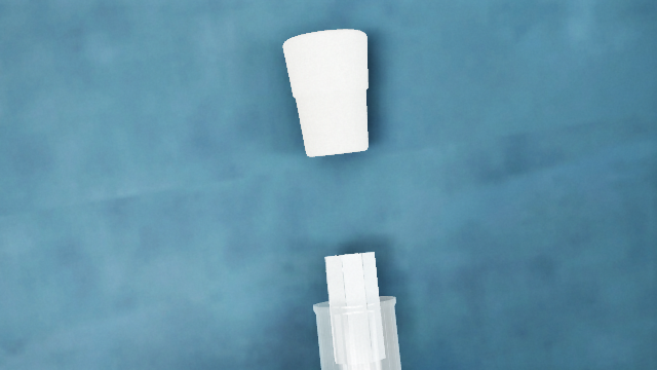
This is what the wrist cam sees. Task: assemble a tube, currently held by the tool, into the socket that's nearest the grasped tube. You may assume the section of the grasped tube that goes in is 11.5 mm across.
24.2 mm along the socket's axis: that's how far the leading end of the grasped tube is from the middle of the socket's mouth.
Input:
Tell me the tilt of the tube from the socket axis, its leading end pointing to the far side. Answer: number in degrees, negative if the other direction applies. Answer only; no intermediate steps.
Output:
+9.9
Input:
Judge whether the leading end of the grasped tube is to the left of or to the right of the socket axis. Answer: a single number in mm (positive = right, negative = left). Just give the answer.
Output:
0.0
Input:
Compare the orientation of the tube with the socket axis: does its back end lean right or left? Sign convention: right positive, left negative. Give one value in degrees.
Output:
-0.6
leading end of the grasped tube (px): (349, 254)
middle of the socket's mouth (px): (337, 153)
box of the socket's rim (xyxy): [310, 150, 364, 156]
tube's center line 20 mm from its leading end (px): (357, 339)
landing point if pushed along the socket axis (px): (337, 153)
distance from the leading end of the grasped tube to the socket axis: 0.1 mm
